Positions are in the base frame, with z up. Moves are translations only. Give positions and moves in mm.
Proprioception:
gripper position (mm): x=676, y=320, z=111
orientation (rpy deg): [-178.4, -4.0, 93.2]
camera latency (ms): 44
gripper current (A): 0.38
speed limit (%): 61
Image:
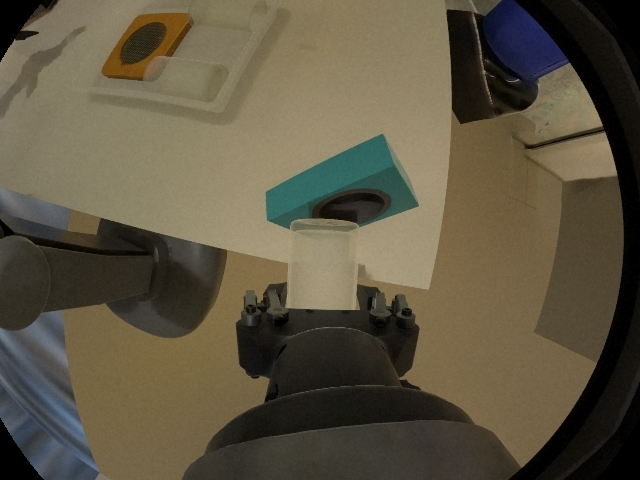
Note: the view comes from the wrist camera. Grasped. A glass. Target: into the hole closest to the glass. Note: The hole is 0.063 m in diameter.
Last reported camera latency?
44 ms
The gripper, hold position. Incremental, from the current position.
x=0, y=0, z=0
